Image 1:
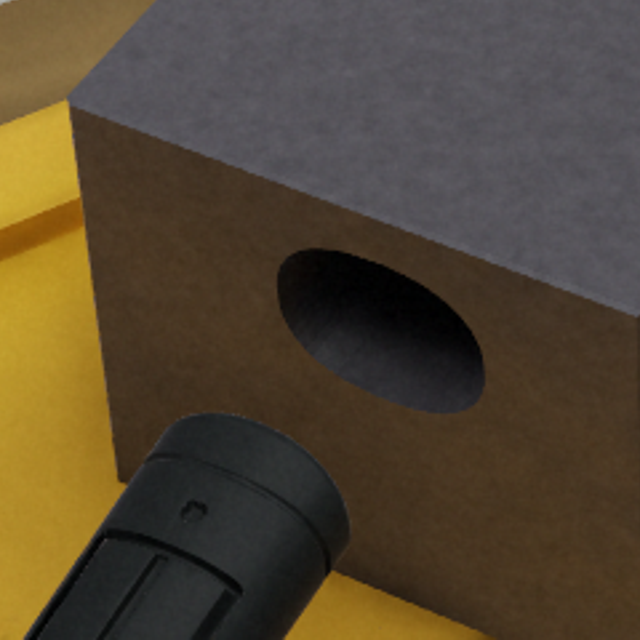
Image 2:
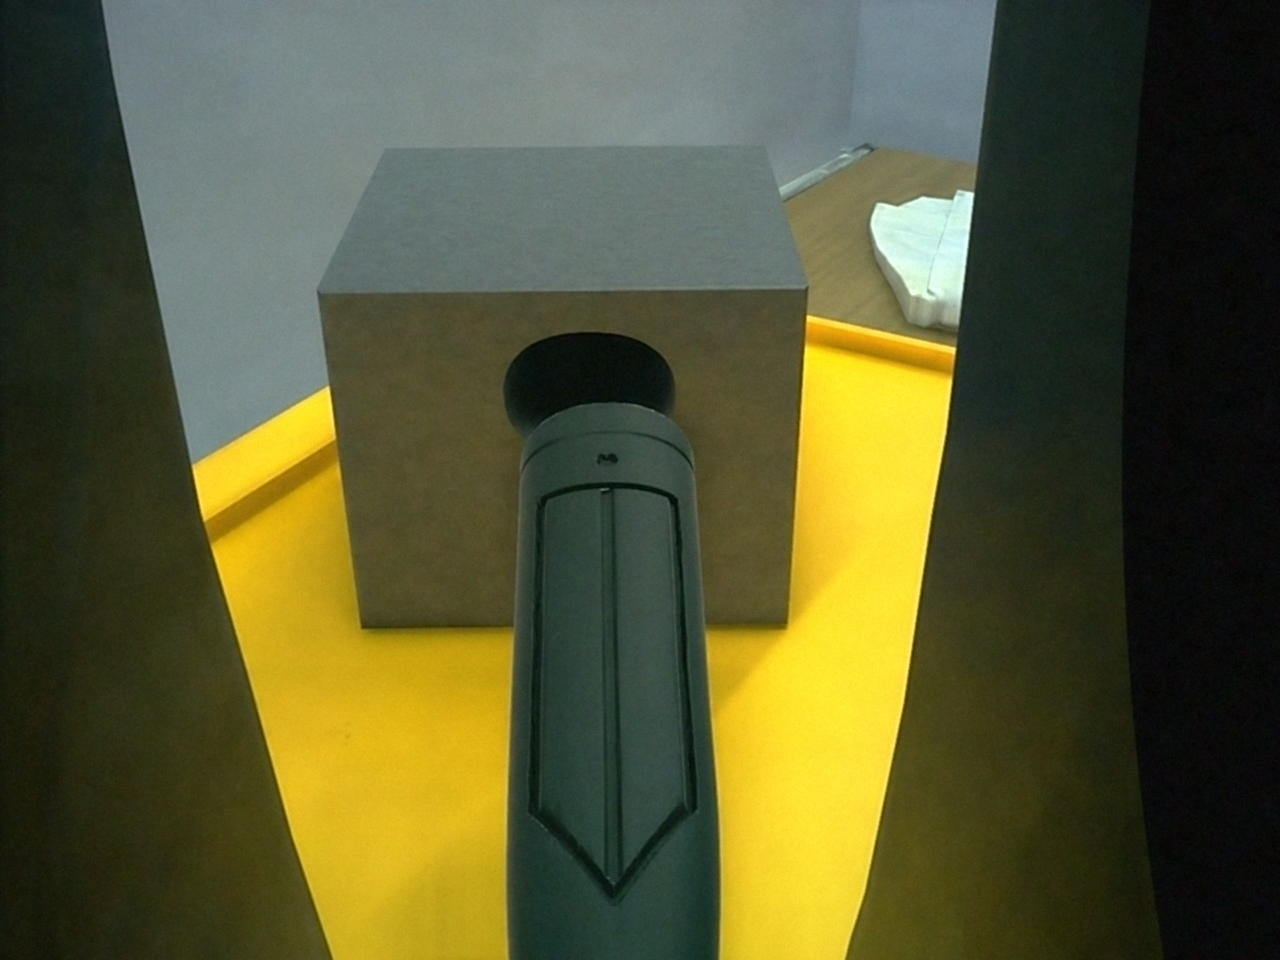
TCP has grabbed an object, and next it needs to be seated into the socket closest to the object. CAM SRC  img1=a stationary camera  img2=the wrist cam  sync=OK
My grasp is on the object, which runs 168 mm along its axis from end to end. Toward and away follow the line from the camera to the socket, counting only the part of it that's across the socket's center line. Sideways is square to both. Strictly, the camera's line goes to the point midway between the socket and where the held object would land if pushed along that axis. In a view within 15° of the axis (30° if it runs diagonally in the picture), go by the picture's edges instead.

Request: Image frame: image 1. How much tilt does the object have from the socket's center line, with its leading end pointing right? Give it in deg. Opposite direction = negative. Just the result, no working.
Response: -4
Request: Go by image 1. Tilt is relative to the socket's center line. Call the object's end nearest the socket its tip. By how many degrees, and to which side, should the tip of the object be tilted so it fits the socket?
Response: 4° to the right
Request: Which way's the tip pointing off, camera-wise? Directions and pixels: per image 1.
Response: Toward the camera.
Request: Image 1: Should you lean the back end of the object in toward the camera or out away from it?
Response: toward
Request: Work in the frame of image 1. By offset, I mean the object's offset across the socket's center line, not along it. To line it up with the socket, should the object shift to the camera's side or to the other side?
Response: the other side
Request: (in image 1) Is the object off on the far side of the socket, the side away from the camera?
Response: No
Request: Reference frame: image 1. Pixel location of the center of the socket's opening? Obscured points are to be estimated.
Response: (379, 331)
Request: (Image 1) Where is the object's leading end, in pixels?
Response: (272, 466)
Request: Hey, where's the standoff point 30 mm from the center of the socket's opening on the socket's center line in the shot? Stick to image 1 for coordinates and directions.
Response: (197, 553)
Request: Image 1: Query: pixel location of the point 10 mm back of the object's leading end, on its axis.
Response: (211, 553)
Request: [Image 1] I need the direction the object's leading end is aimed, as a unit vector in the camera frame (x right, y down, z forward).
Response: [0.52, -0.69, 0.50]
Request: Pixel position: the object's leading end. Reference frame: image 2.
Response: (607, 451)
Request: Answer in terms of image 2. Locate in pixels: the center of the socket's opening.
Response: (589, 395)
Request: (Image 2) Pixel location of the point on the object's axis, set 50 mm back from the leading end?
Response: (609, 821)
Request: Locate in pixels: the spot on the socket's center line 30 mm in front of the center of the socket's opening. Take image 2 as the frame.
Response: (584, 524)
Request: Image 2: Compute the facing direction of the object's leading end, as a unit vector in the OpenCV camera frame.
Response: [-0.02, -0.61, 0.79]
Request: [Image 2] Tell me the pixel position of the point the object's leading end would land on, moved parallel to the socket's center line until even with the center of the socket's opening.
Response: (608, 366)
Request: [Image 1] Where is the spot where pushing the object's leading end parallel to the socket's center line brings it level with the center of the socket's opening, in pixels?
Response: (401, 309)
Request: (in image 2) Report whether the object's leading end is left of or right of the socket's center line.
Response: Right
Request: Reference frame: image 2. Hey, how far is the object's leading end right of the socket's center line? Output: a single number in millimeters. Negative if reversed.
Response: +2.3
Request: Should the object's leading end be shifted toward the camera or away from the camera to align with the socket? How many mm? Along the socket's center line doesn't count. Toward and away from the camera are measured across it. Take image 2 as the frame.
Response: Away, 4.0 mm
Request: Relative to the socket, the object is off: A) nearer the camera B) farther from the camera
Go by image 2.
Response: A
